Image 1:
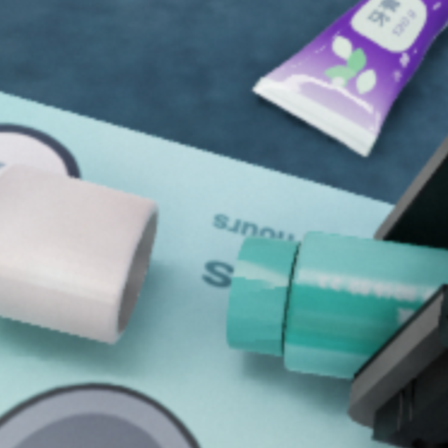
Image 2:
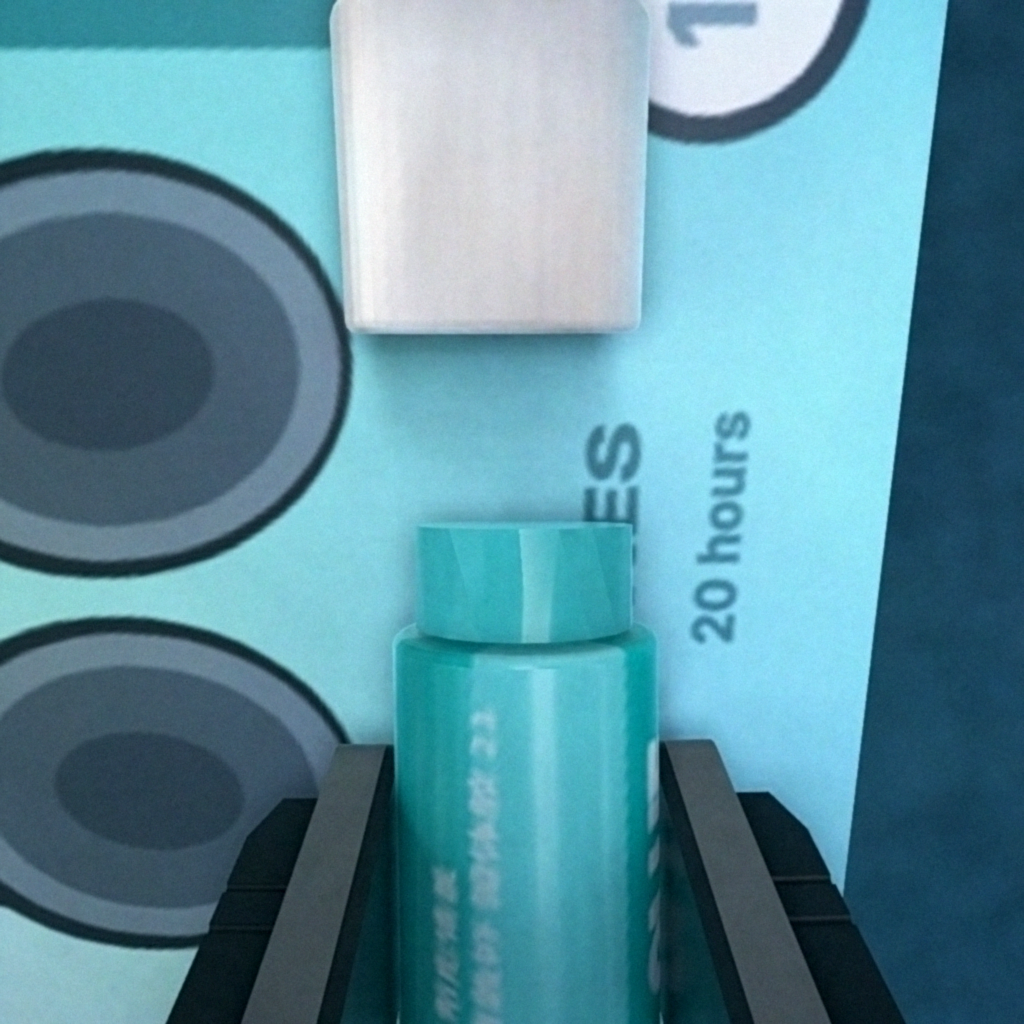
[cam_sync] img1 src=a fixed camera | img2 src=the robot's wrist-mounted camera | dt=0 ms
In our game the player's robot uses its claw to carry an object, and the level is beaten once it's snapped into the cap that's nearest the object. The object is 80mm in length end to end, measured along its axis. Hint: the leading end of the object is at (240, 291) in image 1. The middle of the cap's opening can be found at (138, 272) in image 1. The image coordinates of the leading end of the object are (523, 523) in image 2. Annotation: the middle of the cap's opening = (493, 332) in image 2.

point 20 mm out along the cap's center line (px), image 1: (249, 301)
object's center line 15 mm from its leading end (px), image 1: (321, 302)
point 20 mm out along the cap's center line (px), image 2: (494, 548)
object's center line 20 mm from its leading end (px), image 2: (525, 728)
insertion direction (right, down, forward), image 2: [0.00, -0.97, -0.23]
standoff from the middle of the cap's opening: 18.0 mm
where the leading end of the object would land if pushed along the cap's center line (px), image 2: (523, 332)
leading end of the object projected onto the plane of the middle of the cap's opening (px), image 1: (142, 265)

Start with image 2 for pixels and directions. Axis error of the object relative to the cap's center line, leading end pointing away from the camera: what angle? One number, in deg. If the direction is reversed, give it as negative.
12

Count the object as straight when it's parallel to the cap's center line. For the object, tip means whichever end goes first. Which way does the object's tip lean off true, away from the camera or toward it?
Away

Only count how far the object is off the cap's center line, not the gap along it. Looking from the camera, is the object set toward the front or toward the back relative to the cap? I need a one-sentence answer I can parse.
It is set toward the back.

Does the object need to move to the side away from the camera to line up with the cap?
No

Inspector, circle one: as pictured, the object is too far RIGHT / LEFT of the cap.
Right

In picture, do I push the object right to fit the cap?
No
